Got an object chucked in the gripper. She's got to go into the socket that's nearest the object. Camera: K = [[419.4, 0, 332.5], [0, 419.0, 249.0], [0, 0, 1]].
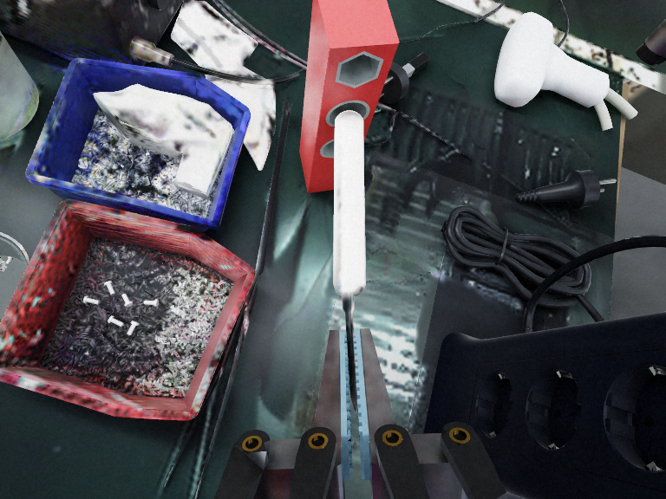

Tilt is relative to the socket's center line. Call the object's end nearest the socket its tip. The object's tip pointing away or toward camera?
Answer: away

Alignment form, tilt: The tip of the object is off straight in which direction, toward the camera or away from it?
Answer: The tip is off straight by 6° away from the camera.

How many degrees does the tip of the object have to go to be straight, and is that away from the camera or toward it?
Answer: 6°, toward the camera

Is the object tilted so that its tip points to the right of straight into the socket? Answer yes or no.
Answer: yes
